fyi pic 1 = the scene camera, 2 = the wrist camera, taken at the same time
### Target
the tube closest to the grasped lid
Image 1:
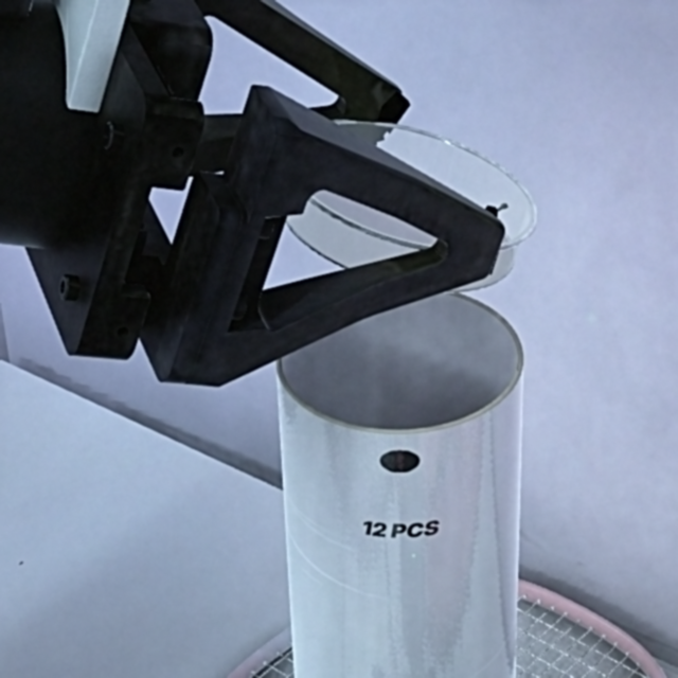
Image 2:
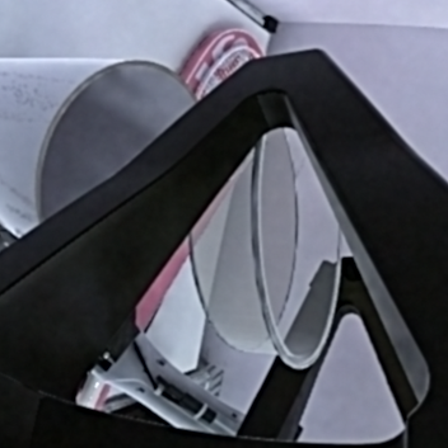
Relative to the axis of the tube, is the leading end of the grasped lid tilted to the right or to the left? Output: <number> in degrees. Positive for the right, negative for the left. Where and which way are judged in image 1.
-15.7
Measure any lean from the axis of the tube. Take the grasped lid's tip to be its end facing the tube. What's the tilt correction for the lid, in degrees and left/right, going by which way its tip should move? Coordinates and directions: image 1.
15.7° right
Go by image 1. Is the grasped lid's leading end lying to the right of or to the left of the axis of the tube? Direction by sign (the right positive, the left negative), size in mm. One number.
0.0
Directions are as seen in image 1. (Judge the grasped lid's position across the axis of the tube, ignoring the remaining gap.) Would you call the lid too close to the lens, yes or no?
Yes
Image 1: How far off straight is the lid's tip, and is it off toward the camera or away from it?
5.7°, toward the camera
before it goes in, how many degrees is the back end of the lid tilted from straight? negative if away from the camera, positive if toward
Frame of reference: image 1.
-5.7°
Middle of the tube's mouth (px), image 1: (399, 355)
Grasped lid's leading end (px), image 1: (397, 228)
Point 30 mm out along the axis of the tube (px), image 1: (397, 260)
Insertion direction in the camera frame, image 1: [0.03, 0.81, 0.59]
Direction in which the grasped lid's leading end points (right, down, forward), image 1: [-0.24, 0.83, 0.49]
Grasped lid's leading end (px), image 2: (256, 215)
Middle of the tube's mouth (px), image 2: (137, 177)
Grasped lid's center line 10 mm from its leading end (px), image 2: (299, 214)
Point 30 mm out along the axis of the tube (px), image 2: (220, 202)
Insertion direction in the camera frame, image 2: [-0.88, -0.15, 0.46]
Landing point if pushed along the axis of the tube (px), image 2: (138, 180)
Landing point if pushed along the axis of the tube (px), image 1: (399, 357)
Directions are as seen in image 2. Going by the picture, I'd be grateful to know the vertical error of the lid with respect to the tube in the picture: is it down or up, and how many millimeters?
Down, 0.7 mm
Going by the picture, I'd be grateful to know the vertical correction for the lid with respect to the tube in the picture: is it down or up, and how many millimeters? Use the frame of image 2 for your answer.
Up, 0.7 mm
